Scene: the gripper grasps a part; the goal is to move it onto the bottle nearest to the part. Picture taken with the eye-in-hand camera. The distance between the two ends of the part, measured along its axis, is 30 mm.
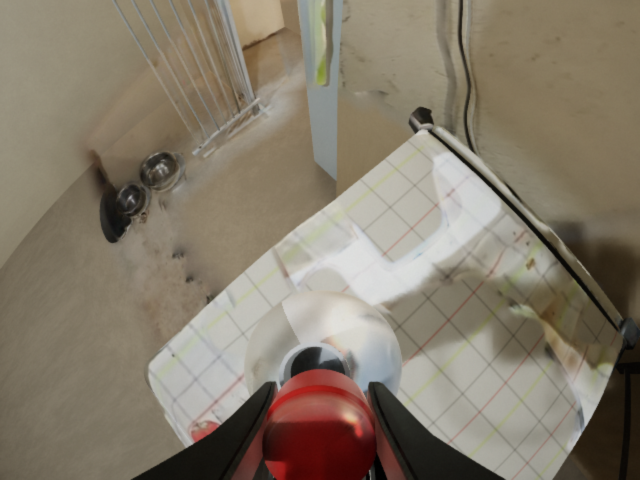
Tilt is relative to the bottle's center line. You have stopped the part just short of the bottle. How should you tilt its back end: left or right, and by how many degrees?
Left, 3°
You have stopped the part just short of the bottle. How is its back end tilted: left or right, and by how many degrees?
Right, 3°
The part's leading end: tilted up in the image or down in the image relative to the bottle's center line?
up
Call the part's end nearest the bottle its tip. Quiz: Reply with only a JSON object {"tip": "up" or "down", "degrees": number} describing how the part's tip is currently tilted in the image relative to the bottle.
{"tip": "up", "degrees": 7}
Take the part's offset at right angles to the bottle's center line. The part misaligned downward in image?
Yes
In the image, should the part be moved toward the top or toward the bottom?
Top
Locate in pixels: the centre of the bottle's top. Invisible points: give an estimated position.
[314, 376]
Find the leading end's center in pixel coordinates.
[320, 411]
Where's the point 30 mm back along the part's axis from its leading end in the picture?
[319, 453]
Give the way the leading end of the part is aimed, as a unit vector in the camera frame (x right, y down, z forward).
[0.01, 0.20, 0.98]
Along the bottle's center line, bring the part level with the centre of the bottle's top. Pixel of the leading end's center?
[321, 409]
